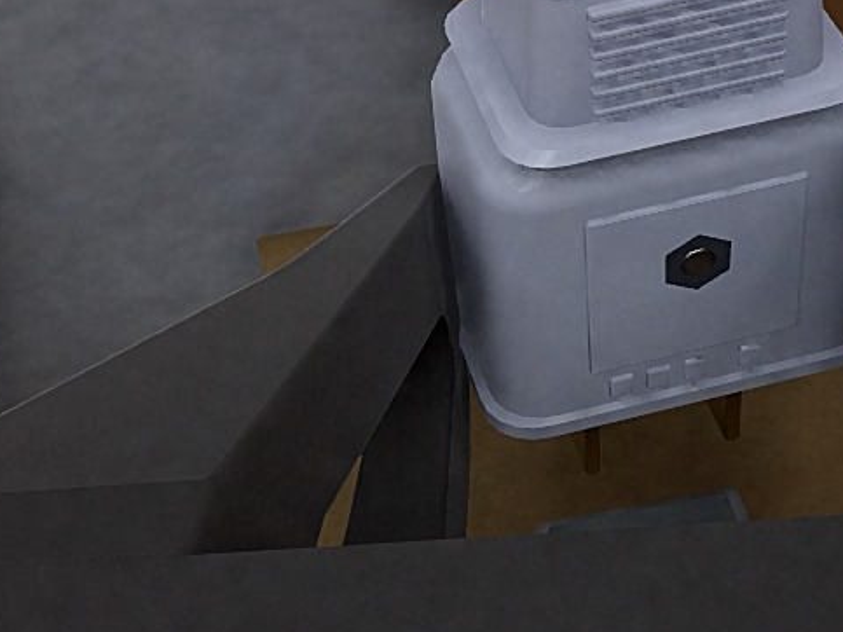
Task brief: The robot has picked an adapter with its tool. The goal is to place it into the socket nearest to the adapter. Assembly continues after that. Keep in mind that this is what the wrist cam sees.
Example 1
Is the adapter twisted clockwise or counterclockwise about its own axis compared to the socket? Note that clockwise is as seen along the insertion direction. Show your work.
Across its leading end, its midline runs from x=576, y=453 to x=729, y=415
Matched to the socket, that would run from x=575, y=449 to x=730, y=419
So it's rolled about 4° counterclockwise
Final answer: counterclockwise
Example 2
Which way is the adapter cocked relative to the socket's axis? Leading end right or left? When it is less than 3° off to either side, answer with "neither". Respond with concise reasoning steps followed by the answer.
Leading end at x=653, y=434
30 mm back along its center line: x=650, y=177
If it were straight, that would be at x=655, y=171
The difference has a component of 4.6 px left
At about 12.64 px/mm, that's 4.6 / 12.64 = 0.4 mm
Its tail end leans asin(0.4 / 30) = 1° that way, so its leading end points right
Final answer: neither
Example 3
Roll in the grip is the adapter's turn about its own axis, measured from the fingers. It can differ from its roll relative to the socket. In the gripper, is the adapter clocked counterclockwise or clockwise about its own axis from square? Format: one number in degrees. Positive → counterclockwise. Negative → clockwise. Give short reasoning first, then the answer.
Across its leading end, its midline runs from x=576, y=453 to x=729, y=415
Square in the fingers, that would run from x=573, y=436 to x=734, y=432
So it's rolled about 16° counterclockwise
Final answer: +16
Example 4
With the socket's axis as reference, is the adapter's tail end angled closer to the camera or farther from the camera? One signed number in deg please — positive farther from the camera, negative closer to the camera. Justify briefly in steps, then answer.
If it were straight, the adapter would be seen about 44° from end-on
It's seen about 43° from end-on
Its tail end leans 44 - 43 = 1° closer to the camera, so its leading end points farther from the camera
Final answer: -1
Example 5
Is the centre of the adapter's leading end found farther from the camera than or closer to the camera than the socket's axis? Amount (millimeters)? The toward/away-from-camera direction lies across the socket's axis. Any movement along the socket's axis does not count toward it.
farther, 3.2 mm
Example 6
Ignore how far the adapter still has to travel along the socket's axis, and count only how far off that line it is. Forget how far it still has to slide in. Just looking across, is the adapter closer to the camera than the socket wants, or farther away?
farther away
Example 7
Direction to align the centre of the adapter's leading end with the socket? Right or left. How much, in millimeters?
left, 0.2 mm
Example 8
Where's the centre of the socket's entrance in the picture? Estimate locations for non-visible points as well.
x=649, y=546
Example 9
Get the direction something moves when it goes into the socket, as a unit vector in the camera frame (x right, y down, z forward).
[0.07, 0.74, 0.67]
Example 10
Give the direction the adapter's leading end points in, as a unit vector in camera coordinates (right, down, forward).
[0.08, 0.72, 0.68]
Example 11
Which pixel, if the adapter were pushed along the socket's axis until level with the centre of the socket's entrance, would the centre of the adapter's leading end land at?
x=652, y=520
